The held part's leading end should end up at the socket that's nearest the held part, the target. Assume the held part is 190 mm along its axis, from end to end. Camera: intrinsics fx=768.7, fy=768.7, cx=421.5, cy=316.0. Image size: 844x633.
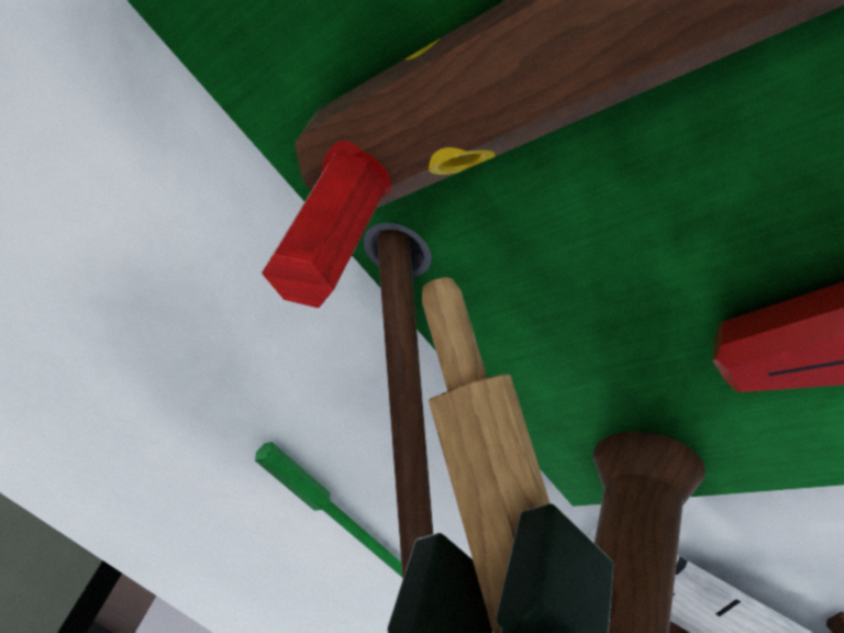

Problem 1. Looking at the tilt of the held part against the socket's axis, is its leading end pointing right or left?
Left
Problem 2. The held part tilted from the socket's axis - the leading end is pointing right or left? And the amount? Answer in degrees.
Left, 4 deg
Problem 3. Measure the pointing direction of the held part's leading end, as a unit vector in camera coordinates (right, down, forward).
[-0.27, -0.93, 0.25]
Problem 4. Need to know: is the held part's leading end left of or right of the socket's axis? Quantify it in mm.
Left, 10.1 mm
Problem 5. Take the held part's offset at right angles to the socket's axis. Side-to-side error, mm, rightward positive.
-10.1 mm
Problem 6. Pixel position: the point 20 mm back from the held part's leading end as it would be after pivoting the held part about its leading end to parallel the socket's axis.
[459, 382]
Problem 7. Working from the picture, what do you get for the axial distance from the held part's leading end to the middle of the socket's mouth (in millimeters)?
24.1 mm
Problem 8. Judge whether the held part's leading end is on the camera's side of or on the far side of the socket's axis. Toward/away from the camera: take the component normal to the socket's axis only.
Camera's side
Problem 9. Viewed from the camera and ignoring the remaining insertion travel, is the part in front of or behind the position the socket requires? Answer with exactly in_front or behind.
in_front
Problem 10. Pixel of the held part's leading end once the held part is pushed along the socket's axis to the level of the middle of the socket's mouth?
[411, 165]
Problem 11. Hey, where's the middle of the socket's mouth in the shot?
[461, 162]
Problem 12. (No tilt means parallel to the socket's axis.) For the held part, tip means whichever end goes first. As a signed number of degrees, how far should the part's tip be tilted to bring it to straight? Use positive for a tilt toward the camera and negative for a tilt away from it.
+9°
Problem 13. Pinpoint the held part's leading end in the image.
[437, 282]
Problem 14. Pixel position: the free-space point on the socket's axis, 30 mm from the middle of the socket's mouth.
[493, 303]
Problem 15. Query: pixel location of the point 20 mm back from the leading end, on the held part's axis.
[465, 379]
